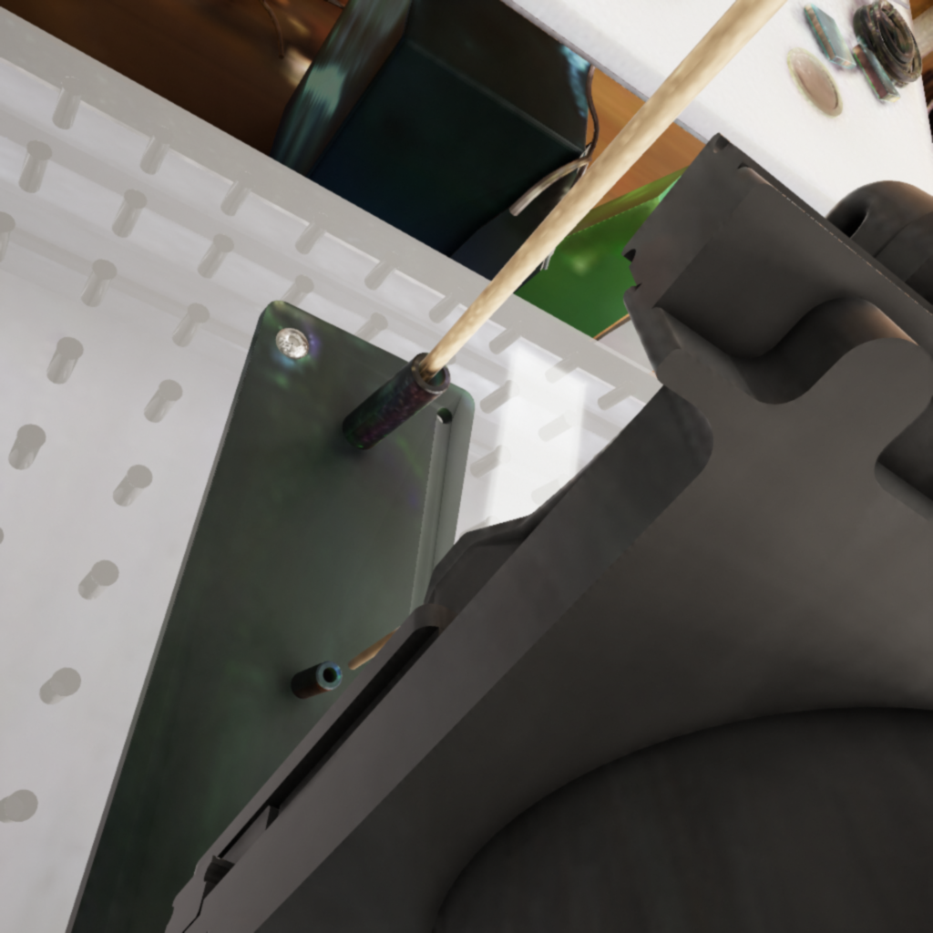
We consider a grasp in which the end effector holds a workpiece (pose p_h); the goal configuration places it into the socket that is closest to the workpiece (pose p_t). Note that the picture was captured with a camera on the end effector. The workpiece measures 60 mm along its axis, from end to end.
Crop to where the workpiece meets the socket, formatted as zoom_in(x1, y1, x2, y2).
zoom_in(290, 610, 390, 710)
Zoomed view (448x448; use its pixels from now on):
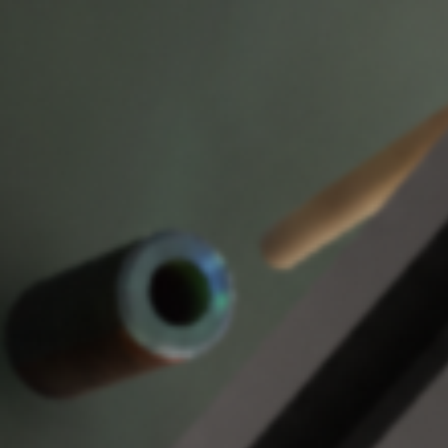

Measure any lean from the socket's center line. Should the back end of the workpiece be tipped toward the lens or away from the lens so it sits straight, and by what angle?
Toward the lens, 2°

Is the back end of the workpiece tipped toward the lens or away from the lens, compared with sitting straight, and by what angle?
Away from the lens, 2°

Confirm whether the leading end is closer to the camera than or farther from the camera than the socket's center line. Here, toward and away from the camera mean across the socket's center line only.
Farther

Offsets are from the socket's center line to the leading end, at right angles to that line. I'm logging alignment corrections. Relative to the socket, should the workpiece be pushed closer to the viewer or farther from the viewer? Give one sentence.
It should be pushed closer to the viewer.

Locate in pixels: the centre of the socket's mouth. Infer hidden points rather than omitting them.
(179, 292)

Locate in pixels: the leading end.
(277, 248)

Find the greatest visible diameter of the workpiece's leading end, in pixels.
45 px

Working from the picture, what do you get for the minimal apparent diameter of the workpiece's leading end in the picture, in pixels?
39 px

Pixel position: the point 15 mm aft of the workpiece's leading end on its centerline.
(416, 155)

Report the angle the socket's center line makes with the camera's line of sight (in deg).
27°

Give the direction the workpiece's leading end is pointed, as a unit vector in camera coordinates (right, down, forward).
[-0.53, 0.45, 0.71]

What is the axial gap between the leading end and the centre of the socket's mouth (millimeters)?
2.5 mm

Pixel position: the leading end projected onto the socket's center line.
(201, 284)

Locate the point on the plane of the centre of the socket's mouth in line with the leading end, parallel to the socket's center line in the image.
(255, 256)
